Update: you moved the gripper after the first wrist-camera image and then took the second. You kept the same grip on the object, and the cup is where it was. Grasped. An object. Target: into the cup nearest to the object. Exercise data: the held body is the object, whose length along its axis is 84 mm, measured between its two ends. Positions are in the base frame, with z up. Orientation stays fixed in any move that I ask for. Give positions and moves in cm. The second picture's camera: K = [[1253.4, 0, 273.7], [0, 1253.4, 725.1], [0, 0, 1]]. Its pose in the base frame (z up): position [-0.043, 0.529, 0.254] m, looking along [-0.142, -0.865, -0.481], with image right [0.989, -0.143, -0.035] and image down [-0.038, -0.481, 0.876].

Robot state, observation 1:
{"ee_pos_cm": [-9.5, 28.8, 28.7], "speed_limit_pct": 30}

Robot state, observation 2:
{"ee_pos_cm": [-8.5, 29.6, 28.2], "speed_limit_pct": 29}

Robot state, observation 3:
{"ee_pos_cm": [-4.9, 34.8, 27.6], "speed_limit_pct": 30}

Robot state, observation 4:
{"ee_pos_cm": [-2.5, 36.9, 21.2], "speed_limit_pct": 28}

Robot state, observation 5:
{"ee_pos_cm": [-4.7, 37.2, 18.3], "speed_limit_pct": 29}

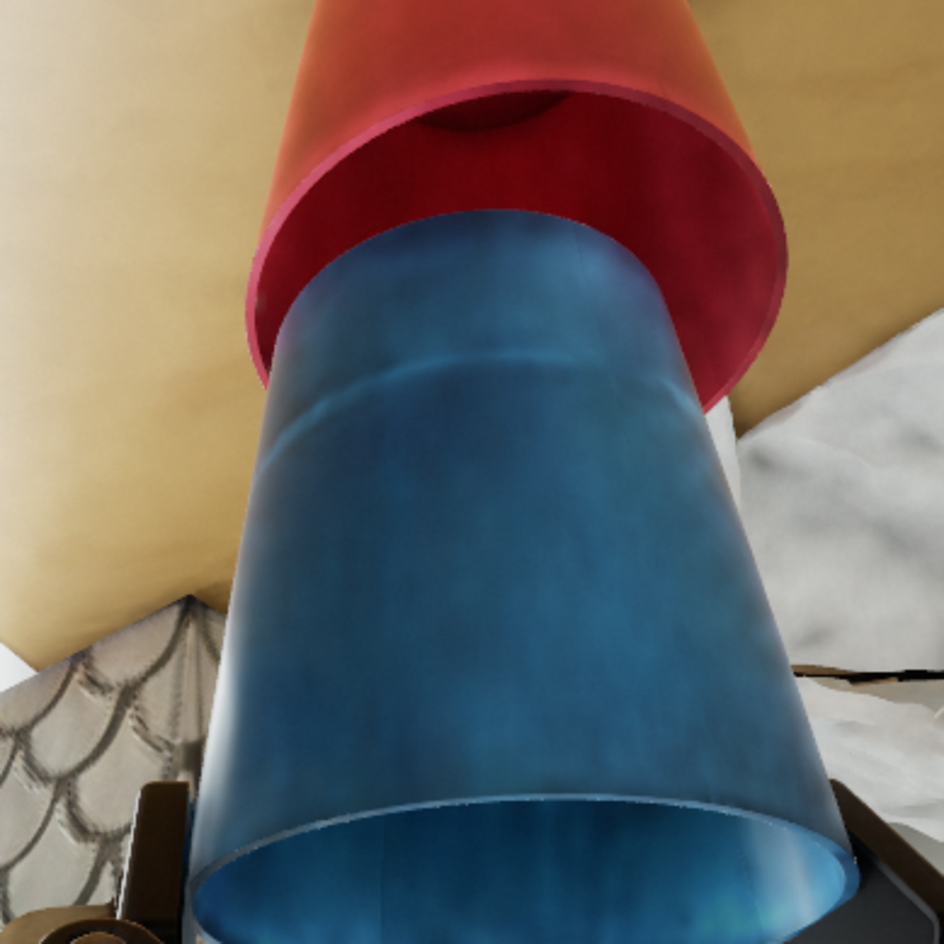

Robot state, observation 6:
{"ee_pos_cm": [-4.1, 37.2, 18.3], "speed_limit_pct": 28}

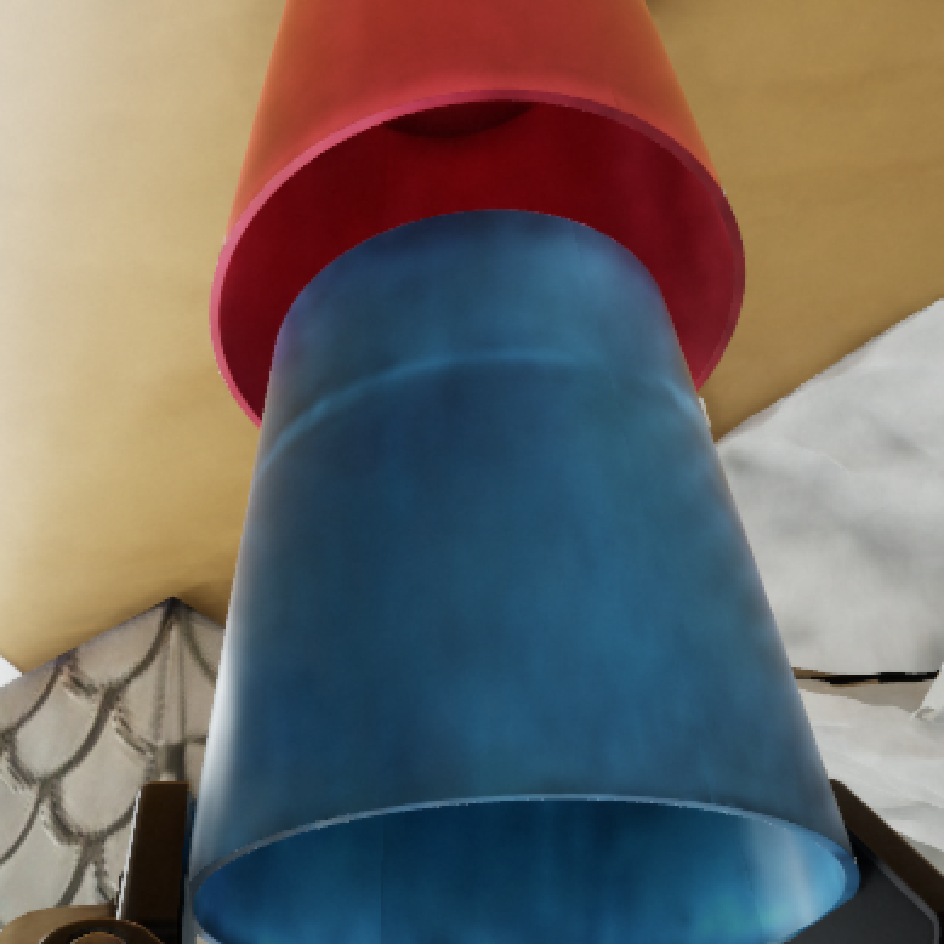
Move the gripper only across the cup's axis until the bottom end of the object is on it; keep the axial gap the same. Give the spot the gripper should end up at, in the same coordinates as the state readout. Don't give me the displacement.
[-4.0, 37.3, 18.3]
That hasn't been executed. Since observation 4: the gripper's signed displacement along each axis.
[-1.6, 0.3, -2.9]
